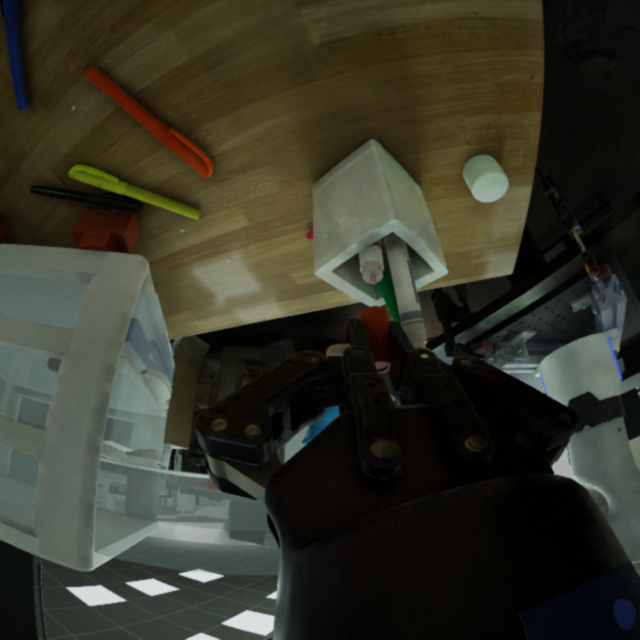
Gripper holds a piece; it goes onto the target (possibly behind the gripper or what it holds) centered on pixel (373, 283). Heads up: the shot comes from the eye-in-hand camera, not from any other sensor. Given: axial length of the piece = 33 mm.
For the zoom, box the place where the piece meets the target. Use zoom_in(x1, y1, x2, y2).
zoom_in(300, 240, 440, 380)
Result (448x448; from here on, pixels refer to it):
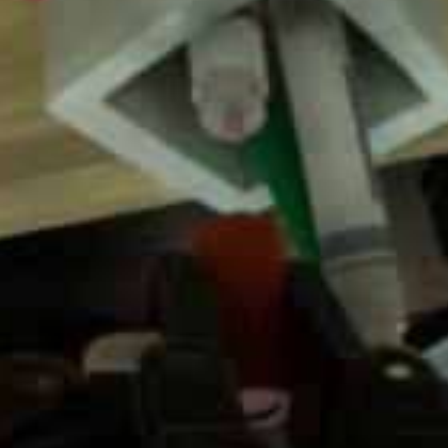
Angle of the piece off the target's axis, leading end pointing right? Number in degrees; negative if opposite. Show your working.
Leading end at [235, 239]
30 mm back along its center line: [250, 392]
If it were straight, that would be at [253, 402]
The difference has a component of 1.5 px left
At about 6.35 px/mm, that's 1.5 / 6.35 = 0.2 mm
Its rear end leans asin(0.2 / 30) = 0° that way
Answer: 0
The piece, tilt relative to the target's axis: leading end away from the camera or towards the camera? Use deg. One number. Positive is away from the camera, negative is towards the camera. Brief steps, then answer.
Leading end at [235, 239]
30 mm back along its center line: [250, 392]
If it were straight, that would be at [253, 402]
The difference has a component of 8.7 px towards the camera
At about 2.29 px/mm, that's 8.7 / 2.29 = 3.8 mm
Its rear end leans asin(3.8 / 30) = 7° that way, so its leading end points away from the camera
Answer: +7
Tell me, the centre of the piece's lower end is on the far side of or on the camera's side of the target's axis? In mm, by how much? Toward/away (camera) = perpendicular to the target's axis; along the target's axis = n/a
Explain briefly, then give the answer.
Leading end at [235, 239], target at [235, 138]
Gap along the axis ≈ 18.7 mm
Pushed straight on, it lands at [224, 151]
Its miss has a component of 11.5 px away from the camera
Scale that way ≈ 3.22 px/mm
Offset = 11.5 / 3.22 = 3.6 mm
Answer: Far side, 3.6 mm
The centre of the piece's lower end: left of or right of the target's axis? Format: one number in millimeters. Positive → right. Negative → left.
-2.2
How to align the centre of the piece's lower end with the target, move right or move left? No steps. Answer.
Right
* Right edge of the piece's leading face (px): [281, 234]
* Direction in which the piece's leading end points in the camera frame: [0.02, -0.80, 0.60]
